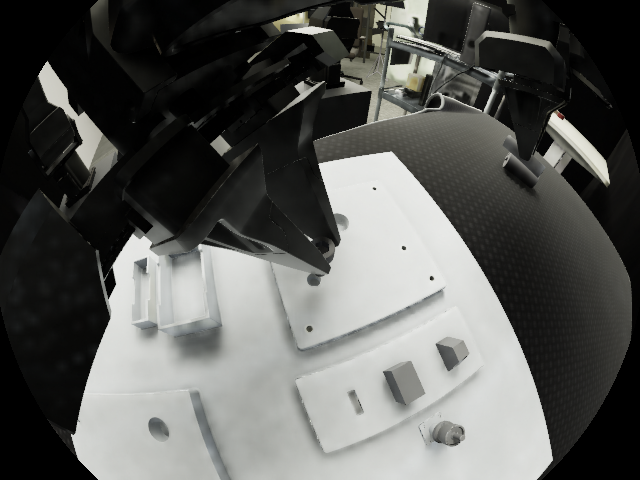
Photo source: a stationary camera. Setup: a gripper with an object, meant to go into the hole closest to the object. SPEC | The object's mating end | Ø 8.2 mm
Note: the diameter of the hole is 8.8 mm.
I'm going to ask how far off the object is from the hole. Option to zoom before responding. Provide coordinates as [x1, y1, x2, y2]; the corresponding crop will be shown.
[280, 220, 380, 320]
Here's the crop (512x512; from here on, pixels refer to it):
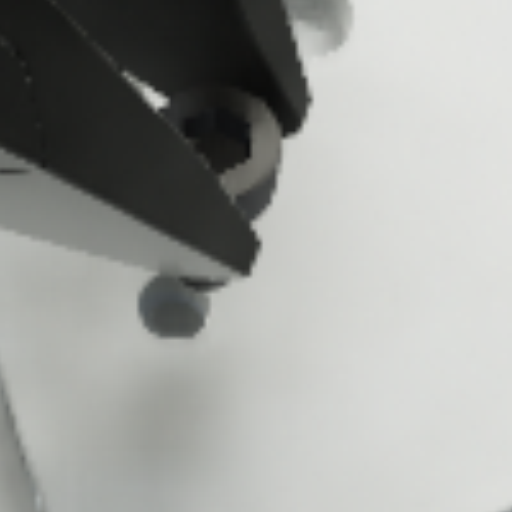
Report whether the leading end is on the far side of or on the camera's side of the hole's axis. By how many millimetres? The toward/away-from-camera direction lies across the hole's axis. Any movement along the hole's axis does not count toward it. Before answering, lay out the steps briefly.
Leading end at (207, 259), hole at (174, 305)
Gap along the axis ≈ 11.0 mm
Pushed straight in, it lands at (204, 296)
Its miss has a component of 10.3 px away from the camera
Scale that way ≈ 7.34 px/mm
Offset = 10.3 / 7.34 = 1.4 mm
=> far side, 1.4 mm
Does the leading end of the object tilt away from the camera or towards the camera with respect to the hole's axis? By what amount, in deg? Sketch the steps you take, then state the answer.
If it were straight, the object would be seen about 25° from end-on
It's seen about 24° from end-on
Its top leans 25 - 24 = 1° towards the camera, so its leading end points away from the camera
=> away, 1 degree
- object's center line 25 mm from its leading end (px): (214, 154)
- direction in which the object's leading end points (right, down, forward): [-0.03, 0.53, 0.85]
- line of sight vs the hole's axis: 23 degrees
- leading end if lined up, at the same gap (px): (174, 269)
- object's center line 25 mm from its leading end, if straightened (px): (213, 151)
